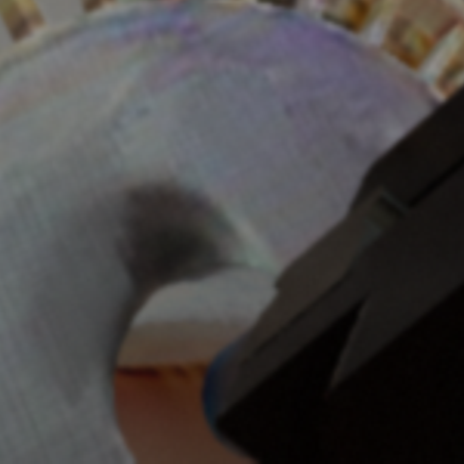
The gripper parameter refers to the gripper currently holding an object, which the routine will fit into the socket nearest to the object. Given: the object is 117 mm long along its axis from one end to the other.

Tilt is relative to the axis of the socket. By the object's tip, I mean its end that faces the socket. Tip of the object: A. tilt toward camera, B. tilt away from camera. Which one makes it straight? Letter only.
B
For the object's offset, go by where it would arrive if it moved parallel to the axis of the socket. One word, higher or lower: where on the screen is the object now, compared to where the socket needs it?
lower
